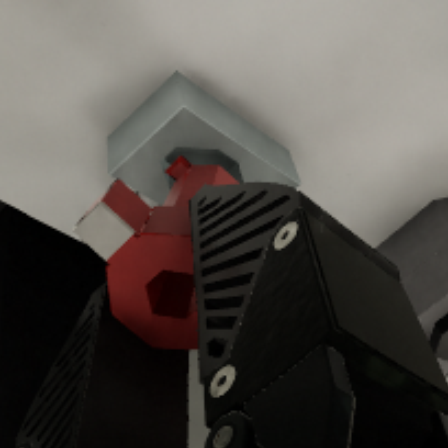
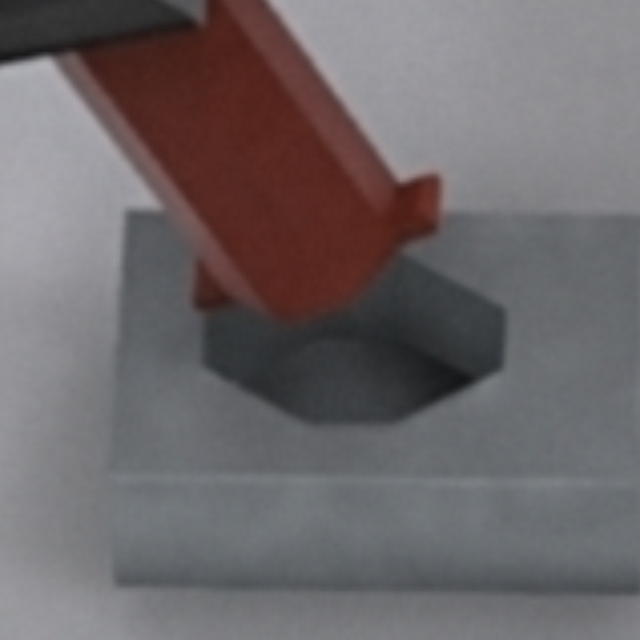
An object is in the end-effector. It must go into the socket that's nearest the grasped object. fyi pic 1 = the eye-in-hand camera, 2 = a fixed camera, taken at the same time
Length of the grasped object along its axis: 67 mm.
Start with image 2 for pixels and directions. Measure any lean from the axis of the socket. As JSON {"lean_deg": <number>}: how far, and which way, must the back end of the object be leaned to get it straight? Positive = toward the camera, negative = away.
{"lean_deg": 9}
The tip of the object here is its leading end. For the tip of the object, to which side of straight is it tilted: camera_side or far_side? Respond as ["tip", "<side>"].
["tip", "camera_side"]
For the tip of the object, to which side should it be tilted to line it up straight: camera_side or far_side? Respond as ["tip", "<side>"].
["tip", "far_side"]
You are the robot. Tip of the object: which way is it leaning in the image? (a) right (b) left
a
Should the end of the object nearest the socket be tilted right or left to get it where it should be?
left
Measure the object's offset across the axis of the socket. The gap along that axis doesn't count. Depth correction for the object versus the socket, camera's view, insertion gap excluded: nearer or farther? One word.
nearer
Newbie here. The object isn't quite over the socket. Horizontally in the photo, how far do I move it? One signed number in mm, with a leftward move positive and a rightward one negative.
-2.4 mm
